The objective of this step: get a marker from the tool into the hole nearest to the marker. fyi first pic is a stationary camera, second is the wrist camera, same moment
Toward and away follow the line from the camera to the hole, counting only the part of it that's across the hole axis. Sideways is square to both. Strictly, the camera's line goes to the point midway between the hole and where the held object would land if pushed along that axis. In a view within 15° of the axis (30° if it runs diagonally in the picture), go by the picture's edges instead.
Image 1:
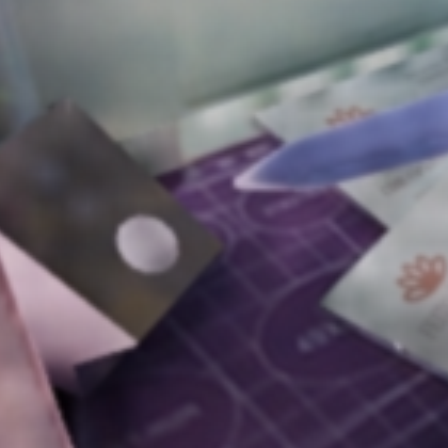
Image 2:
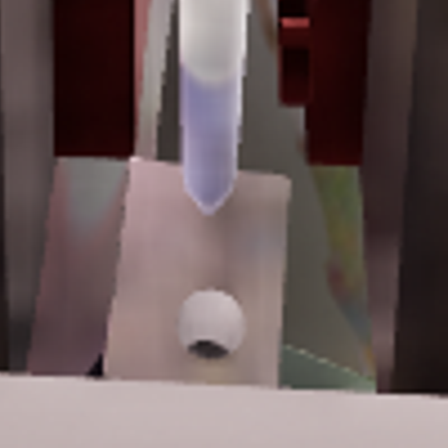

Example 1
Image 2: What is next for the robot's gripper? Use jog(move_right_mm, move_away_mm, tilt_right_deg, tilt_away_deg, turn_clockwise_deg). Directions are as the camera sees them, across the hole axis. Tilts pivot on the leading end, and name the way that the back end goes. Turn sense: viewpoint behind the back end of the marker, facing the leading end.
jog(1.7, -2.9, 1, 6, 0)
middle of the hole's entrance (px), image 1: (148, 244)
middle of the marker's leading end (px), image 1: (238, 183)
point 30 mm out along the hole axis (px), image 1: (241, 200)
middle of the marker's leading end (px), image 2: (208, 209)
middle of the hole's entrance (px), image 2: (210, 324)
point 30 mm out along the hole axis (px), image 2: (217, 245)
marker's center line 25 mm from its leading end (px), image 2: (209, 149)
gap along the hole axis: 35 mm
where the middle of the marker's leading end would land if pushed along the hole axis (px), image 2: (200, 303)
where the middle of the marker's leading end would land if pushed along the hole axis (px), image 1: (128, 238)
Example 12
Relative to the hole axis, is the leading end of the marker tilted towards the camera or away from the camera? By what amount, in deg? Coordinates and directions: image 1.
1° towards
